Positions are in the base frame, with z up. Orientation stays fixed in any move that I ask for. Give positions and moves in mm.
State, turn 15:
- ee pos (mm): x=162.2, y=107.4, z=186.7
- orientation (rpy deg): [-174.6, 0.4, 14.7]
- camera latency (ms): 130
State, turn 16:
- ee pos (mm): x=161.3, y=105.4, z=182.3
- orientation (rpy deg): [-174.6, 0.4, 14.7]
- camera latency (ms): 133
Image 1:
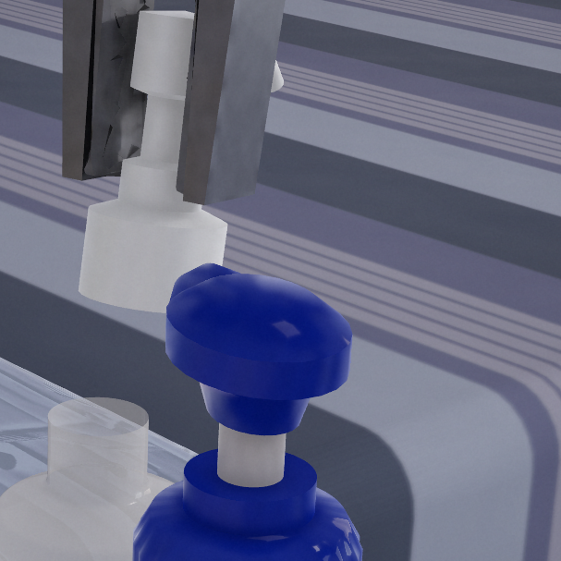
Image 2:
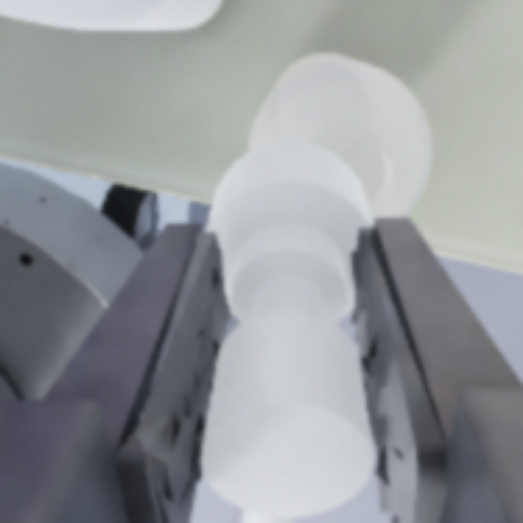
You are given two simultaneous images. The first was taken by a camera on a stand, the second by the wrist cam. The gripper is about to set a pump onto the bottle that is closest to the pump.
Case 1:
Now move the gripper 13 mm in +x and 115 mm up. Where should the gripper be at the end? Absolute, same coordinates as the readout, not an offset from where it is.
x=174.3, y=105.4, z=297.3
